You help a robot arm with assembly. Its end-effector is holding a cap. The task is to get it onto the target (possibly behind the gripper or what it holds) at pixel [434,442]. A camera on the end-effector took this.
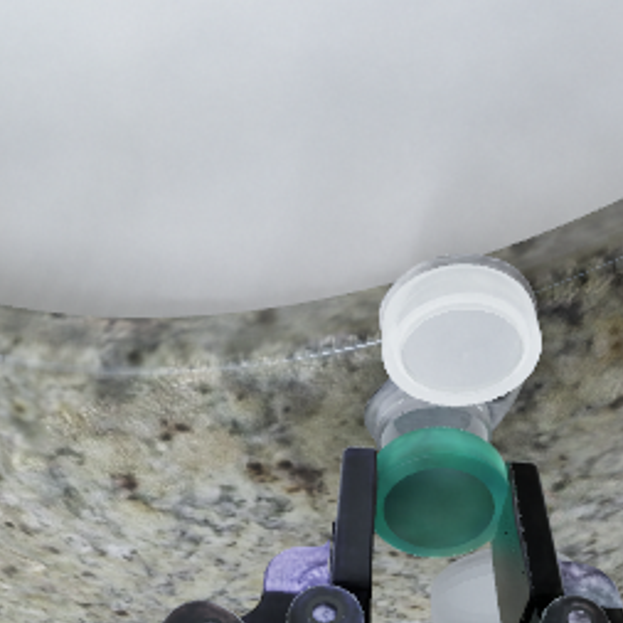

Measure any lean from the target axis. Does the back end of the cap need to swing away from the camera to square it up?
Yes
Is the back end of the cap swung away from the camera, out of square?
No
